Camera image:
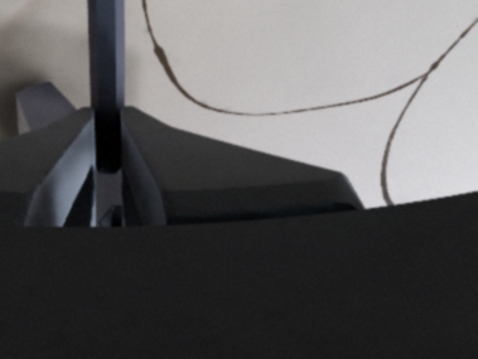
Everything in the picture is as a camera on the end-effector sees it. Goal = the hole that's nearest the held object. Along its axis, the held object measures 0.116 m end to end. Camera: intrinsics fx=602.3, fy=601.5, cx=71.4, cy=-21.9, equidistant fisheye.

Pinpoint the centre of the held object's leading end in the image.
(108, 166)
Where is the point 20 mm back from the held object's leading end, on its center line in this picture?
(107, 91)
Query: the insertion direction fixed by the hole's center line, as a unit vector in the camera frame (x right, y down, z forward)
[-0.02, 0.81, 0.58]
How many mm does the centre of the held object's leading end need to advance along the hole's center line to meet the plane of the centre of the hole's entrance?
17.9 mm
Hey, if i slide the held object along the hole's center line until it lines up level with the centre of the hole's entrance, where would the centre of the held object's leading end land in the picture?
(103, 209)
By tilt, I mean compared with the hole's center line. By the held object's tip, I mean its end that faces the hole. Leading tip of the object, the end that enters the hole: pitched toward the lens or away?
Toward the lens
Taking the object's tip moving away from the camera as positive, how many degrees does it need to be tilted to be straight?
13°
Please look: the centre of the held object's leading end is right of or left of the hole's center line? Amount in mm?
5.3 mm left
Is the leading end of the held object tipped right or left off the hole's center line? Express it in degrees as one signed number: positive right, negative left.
5
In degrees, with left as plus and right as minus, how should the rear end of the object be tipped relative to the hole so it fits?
-5°
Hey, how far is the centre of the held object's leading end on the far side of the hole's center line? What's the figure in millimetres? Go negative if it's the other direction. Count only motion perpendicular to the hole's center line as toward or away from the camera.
3.3
